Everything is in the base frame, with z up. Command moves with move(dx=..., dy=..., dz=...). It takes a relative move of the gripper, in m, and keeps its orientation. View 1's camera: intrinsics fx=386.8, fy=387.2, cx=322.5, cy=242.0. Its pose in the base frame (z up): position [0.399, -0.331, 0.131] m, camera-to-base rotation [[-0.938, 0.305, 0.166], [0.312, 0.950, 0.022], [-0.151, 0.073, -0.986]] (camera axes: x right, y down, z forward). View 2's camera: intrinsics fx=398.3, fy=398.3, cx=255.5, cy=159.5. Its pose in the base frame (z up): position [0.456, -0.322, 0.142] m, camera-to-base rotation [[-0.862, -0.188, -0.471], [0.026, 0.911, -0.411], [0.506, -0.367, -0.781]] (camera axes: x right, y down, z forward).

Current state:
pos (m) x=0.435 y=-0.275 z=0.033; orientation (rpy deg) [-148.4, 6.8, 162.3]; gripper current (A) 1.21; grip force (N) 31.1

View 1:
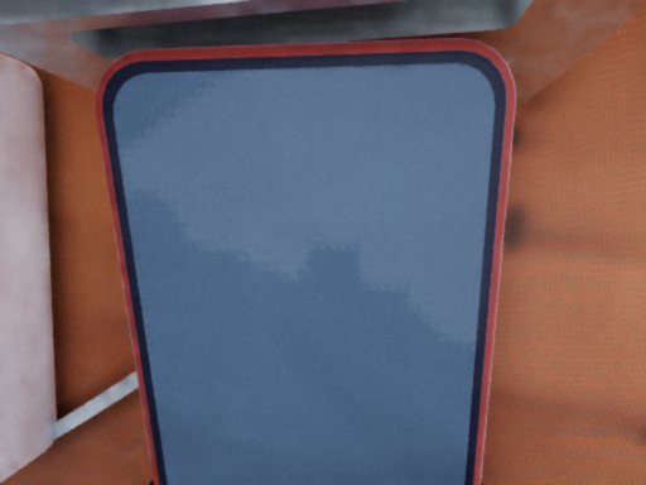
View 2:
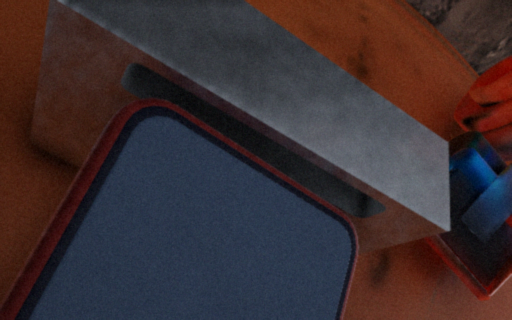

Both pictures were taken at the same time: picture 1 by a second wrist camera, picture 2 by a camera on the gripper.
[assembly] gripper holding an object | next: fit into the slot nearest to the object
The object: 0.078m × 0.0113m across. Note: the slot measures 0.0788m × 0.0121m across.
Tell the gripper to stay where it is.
move(dx=0.000, dy=0.000, dz=0.000)

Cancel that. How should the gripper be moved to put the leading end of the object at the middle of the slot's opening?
move(dx=0.001, dy=-0.001, dz=0.005)
